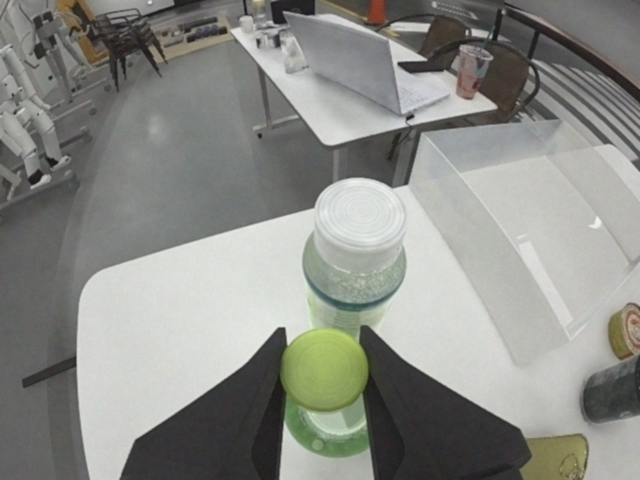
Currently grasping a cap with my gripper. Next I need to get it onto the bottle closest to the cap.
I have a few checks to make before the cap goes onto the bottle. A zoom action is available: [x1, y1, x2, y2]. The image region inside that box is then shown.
[230, 260, 410, 440]
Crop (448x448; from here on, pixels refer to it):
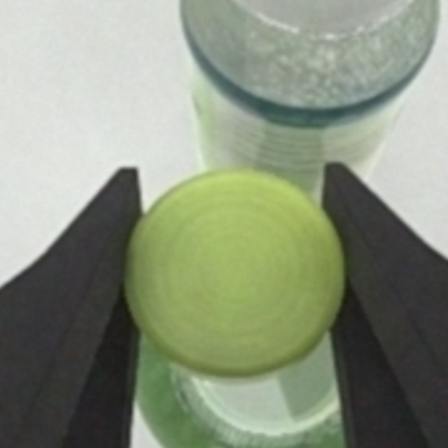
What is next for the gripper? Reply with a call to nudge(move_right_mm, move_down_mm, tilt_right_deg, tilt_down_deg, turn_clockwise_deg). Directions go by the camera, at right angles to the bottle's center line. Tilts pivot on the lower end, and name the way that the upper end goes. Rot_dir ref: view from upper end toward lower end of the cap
nudge(6.5, 9.0, 0, 2, 0)
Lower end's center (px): (234, 284)
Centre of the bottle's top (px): (275, 349)
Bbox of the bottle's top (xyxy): [195, 274, 353, 425]
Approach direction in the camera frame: [0.02, 0.57, 0.82]
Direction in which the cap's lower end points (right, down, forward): [0.02, 0.60, 0.80]
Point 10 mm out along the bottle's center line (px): (278, 345)
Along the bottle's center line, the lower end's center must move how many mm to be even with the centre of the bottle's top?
Unclear when looking along the axis: about 12 to 26 mm. A look from the side would help.
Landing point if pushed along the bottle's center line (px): (235, 297)
